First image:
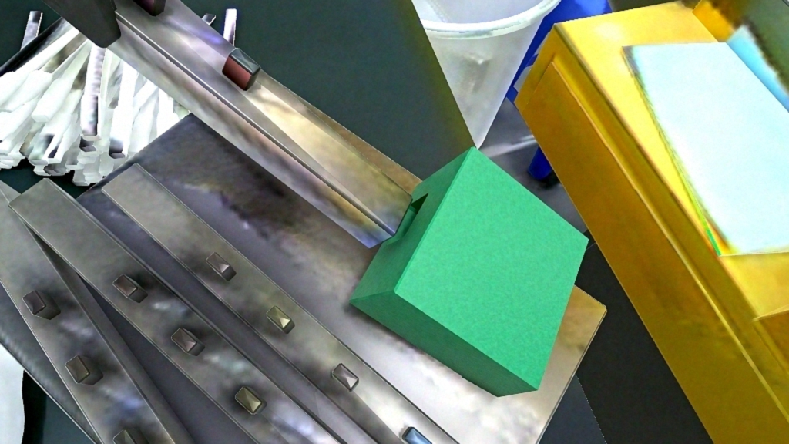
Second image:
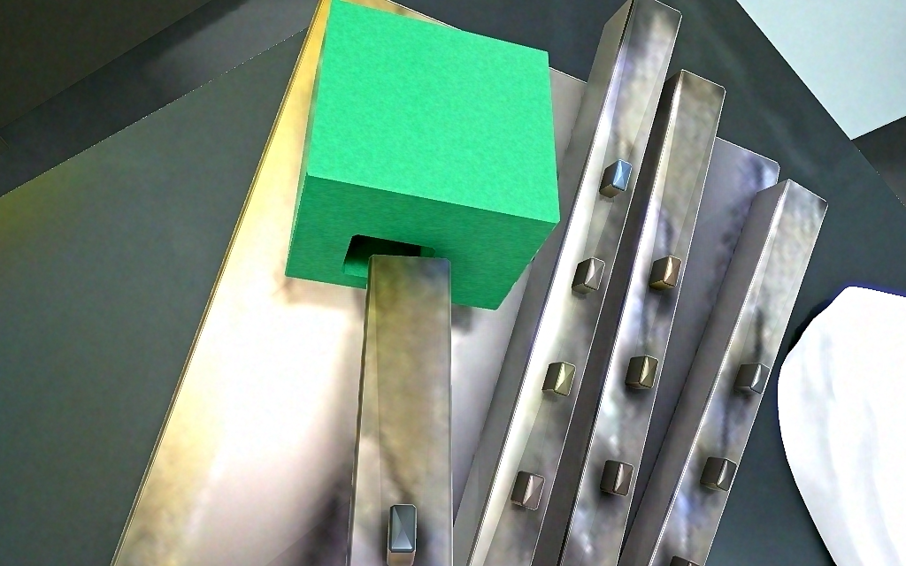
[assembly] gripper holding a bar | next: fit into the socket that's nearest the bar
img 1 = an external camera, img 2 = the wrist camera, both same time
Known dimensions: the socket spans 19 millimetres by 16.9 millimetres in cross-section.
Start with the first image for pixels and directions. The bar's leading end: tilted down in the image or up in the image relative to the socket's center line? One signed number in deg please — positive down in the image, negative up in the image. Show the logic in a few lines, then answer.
Leading end at [392, 224]
50 mm back along its center line: [269, 125]
If it were straight, that would be at [266, 132]
The difference has a component of 8.3 px up in the image
At about 3.24 px/mm, that's 8.3 / 3.24 = 2.6 mm
Its rear end leans asin(2.6 / 50) = 3° that way, so its leading end points down in the image
=> 3
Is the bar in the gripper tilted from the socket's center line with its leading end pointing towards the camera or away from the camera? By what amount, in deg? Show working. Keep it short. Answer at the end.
If it were straight, the bar would be seen about 78° from end-on
It's seen about 73° from end-on
Its rear end leans 78 - 73 = 5° towards the camera, so its leading end points away from the camera
=> away, 5°
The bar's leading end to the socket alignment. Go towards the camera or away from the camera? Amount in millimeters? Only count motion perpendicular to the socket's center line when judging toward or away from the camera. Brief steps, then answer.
The first image: leading end at [392, 224], socket at [406, 219]
The second image: leading end at [408, 275], socket at [387, 261]
Let g be the gap along the axis, d the offset away from the first image's camera, and s the offset downward in the first image
s ≈ 3.9 mm
In the first image it looks 2.9 mm out along the axis: 0.98 g + 0.22 d = 2.9
In the second image it looks 5.0 mm across the axis (right is positive): -0.58 d + 0.81 s = 5.0
Solving: g = 3.7 mm, d = -3.2 mm
=> away, 3.2 mm
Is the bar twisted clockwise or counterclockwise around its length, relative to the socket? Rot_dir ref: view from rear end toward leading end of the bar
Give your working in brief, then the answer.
Across its leading end, its midline runs from [382, 244] to [402, 205]
Matched to the socket, that would run from [379, 245] to [405, 203]
So it's rolled about 11° counterclockwise
=> counterclockwise
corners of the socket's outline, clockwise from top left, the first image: [408, 205], [429, 191], [404, 237], [384, 246]
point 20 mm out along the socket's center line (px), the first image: [359, 185]
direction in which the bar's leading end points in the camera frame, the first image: [0.75, 0.60, 0.29]
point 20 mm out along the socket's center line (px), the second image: [381, 338]
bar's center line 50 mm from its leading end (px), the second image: [401, 484]
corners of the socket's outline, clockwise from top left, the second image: [352, 233], [437, 248], [418, 286], [339, 273]
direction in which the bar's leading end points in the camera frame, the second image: [-0.01, -0.79, 0.61]
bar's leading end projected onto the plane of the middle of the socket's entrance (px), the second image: [409, 262]
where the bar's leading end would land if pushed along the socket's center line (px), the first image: [401, 230]
